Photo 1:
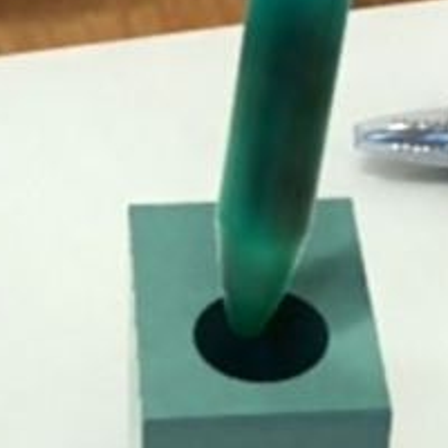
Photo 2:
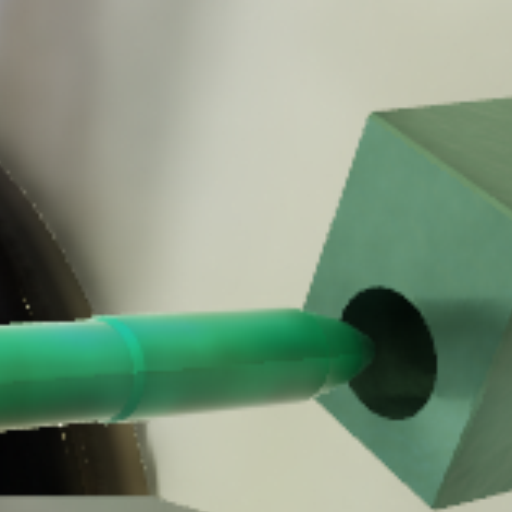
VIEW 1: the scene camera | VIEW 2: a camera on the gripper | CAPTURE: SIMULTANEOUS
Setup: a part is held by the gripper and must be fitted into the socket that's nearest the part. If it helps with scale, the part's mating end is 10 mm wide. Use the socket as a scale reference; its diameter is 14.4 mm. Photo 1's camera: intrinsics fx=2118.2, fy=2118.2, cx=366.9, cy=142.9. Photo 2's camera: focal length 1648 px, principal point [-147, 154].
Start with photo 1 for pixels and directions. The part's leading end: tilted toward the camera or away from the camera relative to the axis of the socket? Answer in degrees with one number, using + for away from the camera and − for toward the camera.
-13
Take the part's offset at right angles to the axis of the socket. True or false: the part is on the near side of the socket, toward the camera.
True
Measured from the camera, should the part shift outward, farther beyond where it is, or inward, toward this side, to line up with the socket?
Outward
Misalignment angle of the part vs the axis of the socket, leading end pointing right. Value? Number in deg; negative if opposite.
-6
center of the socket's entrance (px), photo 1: [261, 334]
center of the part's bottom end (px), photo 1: [245, 331]
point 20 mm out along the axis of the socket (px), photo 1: [268, 189]
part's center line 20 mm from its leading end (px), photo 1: [272, 162]
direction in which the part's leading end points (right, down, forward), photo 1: [-0.16, 0.89, 0.42]
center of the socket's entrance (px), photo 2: [385, 353]
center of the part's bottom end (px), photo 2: [364, 349]
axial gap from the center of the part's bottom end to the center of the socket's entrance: 1 mm
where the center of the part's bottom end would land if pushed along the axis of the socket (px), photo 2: [372, 347]
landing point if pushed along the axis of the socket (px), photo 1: [244, 339]
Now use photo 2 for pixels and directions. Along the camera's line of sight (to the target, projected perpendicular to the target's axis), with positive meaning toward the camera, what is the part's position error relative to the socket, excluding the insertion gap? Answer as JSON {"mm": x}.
{"mm": -2}
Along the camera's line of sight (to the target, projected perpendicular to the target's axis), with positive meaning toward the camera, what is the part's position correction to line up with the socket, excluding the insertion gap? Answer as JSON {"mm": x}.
{"mm": 2}
